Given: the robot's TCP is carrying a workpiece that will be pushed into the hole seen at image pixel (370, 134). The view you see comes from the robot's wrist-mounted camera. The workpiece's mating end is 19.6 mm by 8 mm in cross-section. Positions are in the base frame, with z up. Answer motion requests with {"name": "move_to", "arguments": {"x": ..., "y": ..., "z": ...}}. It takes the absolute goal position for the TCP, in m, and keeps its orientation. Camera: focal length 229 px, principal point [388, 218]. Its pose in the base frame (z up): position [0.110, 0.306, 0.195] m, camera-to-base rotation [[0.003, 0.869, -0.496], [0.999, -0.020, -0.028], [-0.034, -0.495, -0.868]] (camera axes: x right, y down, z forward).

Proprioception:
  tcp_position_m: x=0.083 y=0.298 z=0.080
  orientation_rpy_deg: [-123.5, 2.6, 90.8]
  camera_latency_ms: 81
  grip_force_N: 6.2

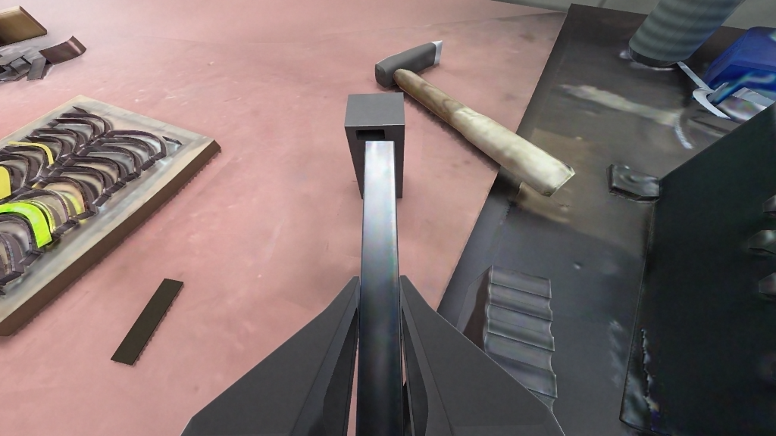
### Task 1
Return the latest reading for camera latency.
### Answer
81 ms

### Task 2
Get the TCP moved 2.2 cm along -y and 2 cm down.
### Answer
{"name": "move_to", "arguments": {"x": 0.083, "y": 0.276, "z": 0.060}}
